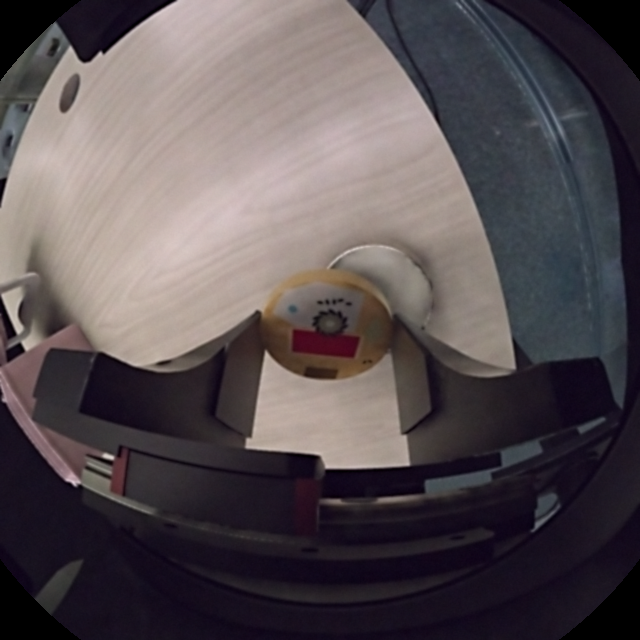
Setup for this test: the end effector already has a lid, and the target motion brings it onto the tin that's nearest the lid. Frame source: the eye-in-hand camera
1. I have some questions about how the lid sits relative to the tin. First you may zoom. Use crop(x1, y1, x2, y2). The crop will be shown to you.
crop(220, 130, 540, 450)
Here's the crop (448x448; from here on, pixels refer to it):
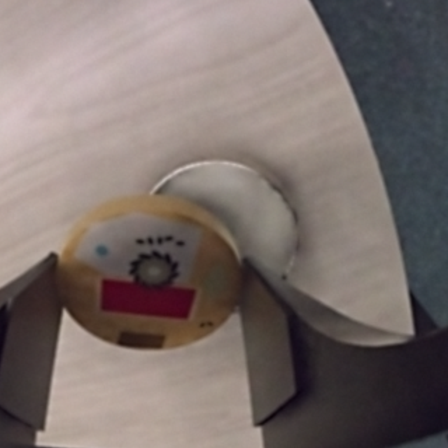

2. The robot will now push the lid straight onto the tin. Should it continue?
No. Swing the lid's tail end 11.4 deg left and 12.1 deg to the near side, pivoting on its leading end. Move the lid 22.0 mm right and 14.4 mm to the near side. Then push it straight on.
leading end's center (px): [149, 275]
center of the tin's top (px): [215, 243]
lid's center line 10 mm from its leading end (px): [148, 292]
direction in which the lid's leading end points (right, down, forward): [0.04, -0.62, 0.78]
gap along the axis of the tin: 12.7 mm
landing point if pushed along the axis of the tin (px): [155, 261]
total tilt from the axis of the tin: 16.6 deg
